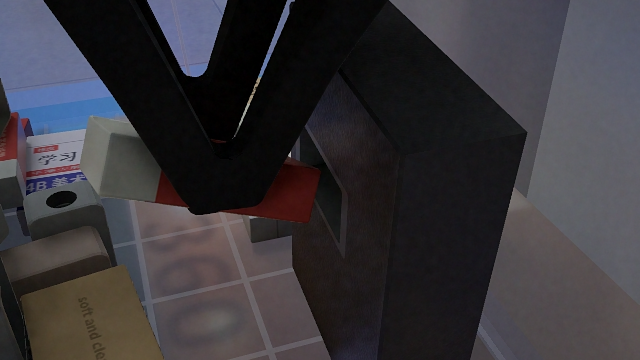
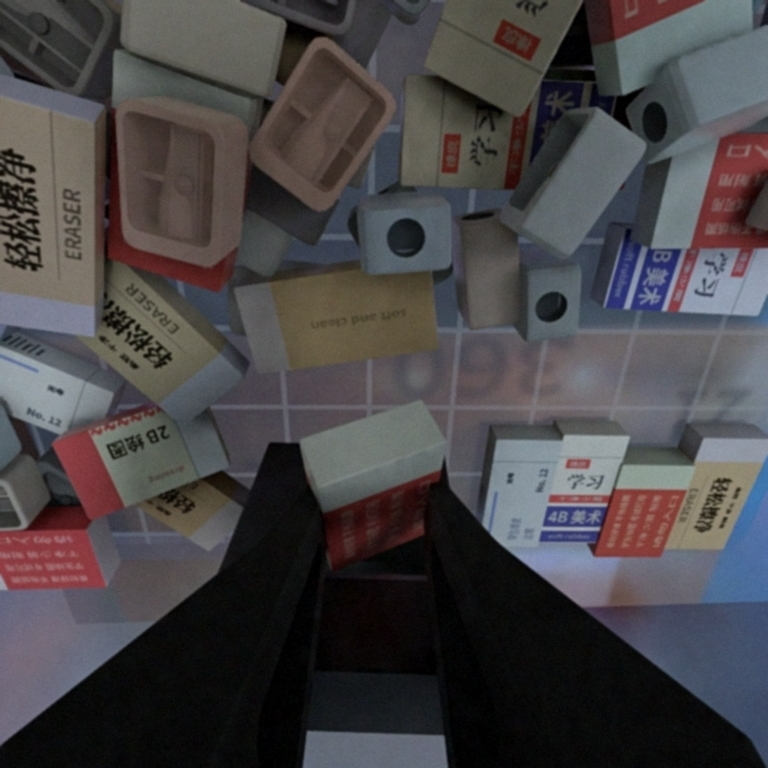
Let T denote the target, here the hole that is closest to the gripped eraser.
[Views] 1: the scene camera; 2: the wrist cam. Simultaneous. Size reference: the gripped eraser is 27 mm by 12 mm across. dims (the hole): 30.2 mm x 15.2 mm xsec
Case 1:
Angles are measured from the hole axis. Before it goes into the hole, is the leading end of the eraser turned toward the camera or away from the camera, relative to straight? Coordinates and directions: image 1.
away
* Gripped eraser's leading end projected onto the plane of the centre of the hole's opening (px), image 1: (319, 178)
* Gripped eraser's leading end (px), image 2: (373, 532)
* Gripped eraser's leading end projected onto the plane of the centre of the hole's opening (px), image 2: (372, 551)
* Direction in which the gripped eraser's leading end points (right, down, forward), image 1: [0.86, 0.15, 0.48]
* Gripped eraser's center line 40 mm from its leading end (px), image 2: (373, 450)
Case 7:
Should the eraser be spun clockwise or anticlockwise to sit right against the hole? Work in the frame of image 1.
clockwise
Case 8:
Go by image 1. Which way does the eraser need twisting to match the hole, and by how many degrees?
Clockwise, 24°
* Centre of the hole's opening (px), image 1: (318, 178)
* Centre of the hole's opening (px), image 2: (373, 551)
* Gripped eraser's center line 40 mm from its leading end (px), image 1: (113, 155)
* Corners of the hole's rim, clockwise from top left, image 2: (321, 529), (427, 533), (431, 575), (313, 571)
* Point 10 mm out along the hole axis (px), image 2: (374, 523)
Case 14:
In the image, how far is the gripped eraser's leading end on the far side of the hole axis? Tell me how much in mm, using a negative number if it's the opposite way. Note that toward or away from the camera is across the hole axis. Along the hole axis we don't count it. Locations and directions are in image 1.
-0.3
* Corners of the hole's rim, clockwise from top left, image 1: (299, 117), (342, 191), (339, 245), (299, 167)
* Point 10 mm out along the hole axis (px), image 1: (277, 186)
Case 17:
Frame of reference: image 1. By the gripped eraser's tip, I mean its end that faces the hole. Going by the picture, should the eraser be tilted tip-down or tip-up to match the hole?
tip-up
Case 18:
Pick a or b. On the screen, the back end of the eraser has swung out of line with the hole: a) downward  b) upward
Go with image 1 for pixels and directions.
b
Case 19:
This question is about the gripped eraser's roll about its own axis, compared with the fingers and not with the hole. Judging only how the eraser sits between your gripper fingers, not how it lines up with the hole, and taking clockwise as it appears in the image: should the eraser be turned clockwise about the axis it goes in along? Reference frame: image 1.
Yes
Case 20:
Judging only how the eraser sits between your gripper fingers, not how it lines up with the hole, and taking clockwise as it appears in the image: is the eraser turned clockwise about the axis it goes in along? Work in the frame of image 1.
No
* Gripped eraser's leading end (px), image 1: (290, 184)
